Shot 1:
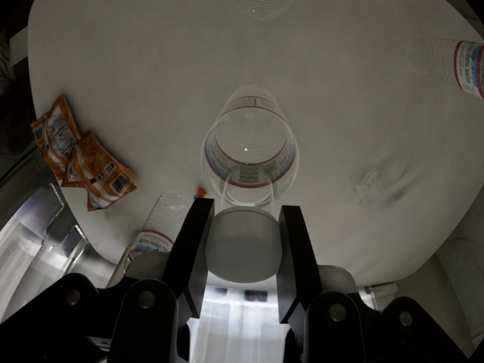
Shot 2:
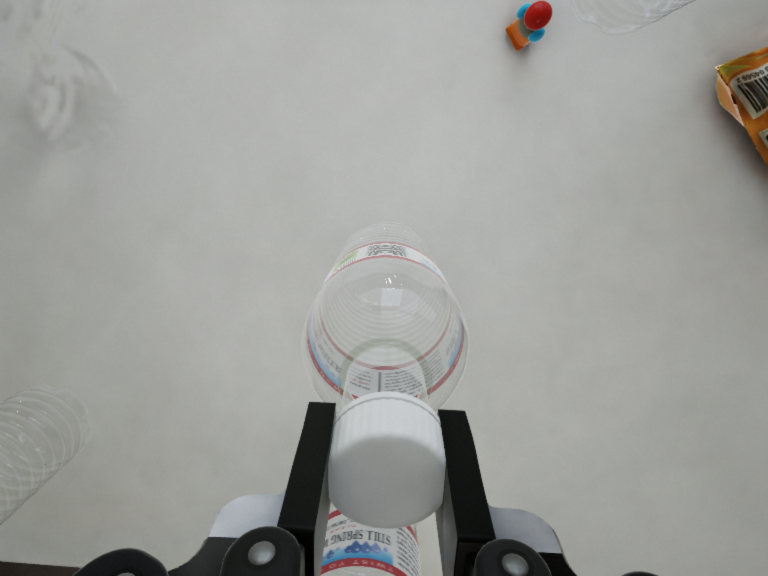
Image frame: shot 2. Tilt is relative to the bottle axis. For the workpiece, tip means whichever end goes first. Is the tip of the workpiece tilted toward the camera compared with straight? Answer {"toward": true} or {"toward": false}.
{"toward": true}
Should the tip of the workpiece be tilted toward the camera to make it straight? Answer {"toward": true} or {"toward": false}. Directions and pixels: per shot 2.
{"toward": false}
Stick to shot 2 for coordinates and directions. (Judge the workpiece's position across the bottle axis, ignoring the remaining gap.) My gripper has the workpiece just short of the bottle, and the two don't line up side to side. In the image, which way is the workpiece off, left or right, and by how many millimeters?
Right, 1 mm
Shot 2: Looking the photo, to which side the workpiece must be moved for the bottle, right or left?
Left
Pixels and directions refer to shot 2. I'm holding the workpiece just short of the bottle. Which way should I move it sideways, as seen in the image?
Left.
